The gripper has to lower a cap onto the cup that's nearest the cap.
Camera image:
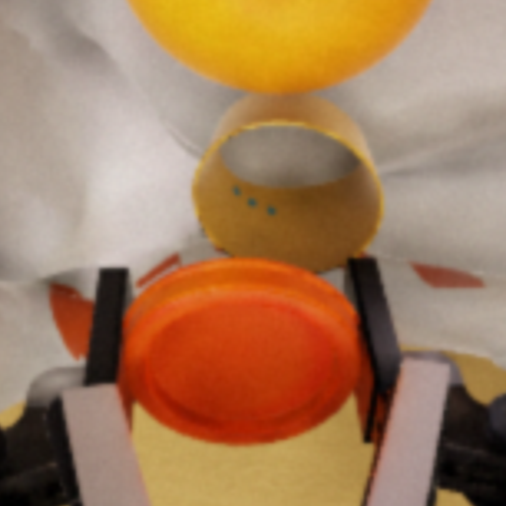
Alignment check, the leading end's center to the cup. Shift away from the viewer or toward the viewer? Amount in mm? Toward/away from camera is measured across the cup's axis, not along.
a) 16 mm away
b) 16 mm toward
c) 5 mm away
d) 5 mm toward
b
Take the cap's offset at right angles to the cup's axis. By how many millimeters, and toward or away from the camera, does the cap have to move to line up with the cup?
16 mm toward the camera.
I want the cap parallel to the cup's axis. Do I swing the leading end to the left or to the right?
Right
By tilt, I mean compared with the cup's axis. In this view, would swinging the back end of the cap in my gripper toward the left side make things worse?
No
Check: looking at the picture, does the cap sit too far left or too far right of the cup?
Too far left
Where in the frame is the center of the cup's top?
[287, 204]
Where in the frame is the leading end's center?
[241, 348]
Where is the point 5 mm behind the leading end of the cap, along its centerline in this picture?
[242, 365]
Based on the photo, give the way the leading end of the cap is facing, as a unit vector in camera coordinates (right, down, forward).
[-0.04, -0.62, 0.79]
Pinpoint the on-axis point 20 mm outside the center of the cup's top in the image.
[282, 256]
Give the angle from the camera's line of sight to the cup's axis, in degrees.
34.8
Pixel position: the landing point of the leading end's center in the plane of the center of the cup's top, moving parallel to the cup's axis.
[256, 251]
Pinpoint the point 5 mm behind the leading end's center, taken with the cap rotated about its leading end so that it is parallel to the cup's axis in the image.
[239, 365]
